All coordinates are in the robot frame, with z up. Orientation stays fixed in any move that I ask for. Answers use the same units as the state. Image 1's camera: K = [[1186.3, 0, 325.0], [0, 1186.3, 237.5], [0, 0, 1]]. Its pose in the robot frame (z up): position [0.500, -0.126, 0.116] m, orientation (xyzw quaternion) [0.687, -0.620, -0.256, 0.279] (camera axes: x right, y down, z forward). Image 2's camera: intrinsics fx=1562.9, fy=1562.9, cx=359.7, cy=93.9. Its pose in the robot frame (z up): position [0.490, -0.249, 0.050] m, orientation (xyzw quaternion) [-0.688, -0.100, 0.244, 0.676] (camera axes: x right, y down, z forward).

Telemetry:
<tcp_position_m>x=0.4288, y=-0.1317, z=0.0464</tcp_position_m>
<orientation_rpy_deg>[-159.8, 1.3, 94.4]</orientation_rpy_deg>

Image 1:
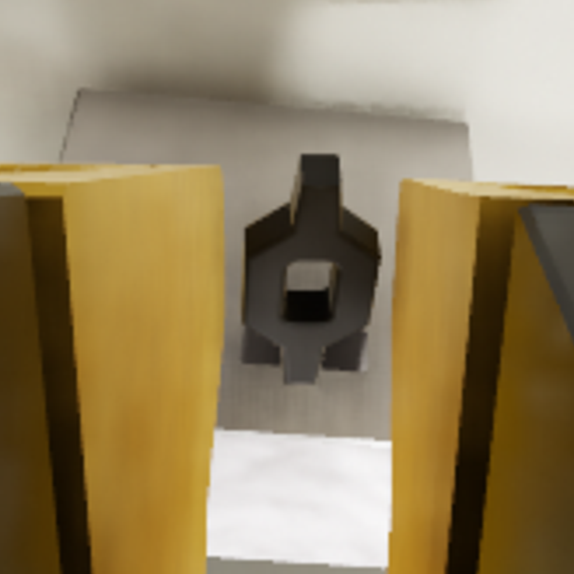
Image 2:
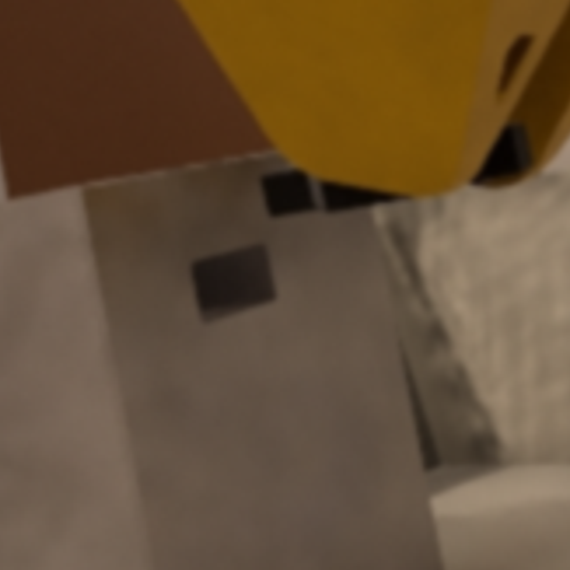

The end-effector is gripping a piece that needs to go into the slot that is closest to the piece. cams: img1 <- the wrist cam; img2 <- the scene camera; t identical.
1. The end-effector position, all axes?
x=0.4288, y=-0.1317, z=0.0464
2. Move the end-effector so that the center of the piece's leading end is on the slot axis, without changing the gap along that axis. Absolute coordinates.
x=0.4288, y=-0.1326, z=0.0394
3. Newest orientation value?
[-159.8, 1.3, 94.4]
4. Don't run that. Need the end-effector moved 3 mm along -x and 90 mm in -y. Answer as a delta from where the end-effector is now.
x=-0.0030, y=-0.0900, z=0.0000
